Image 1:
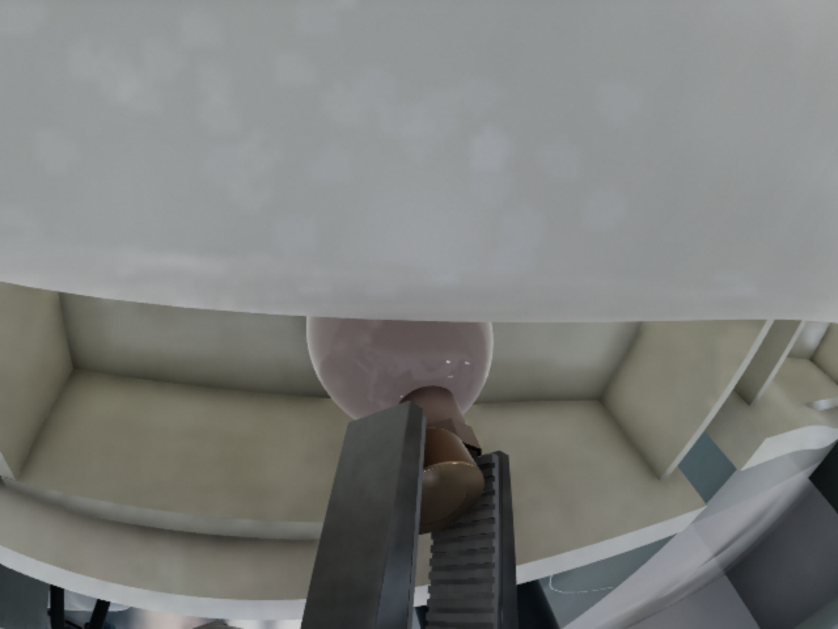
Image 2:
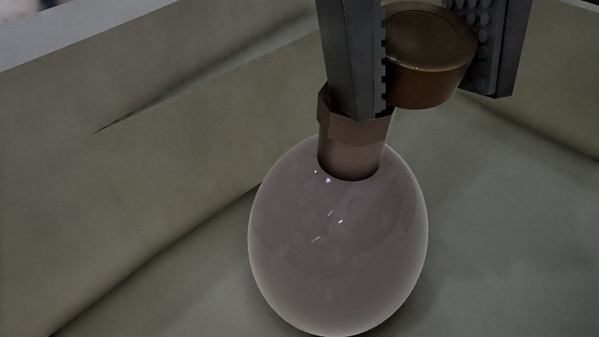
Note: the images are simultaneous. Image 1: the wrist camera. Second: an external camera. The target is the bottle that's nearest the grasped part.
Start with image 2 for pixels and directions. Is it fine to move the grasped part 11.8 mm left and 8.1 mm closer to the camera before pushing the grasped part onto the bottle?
No. Tilt the grasped part's back end 2.7 deg left and 7.7 deg farther from the camera, pivoting on its leading end. Then make that move, and push it straight on.
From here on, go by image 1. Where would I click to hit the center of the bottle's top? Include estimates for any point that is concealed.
x=447, y=467
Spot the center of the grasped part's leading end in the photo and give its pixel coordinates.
x=416, y=465
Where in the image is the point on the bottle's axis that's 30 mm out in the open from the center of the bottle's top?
x=477, y=550
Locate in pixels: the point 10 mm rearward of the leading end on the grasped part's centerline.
x=428, y=491
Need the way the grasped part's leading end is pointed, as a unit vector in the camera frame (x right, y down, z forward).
[-0.34, -0.43, 0.84]
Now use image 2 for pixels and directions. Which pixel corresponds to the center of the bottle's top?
x=359, y=94
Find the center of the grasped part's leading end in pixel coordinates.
x=405, y=74
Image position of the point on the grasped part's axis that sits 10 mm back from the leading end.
x=415, y=45
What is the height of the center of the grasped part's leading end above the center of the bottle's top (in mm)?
4.1
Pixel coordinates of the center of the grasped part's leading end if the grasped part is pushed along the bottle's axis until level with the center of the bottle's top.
x=402, y=86
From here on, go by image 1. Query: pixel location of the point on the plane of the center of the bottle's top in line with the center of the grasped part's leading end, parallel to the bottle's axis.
x=412, y=454
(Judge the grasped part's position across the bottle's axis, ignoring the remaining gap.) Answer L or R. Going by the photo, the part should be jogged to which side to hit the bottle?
R
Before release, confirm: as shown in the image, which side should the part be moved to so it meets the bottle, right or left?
Right
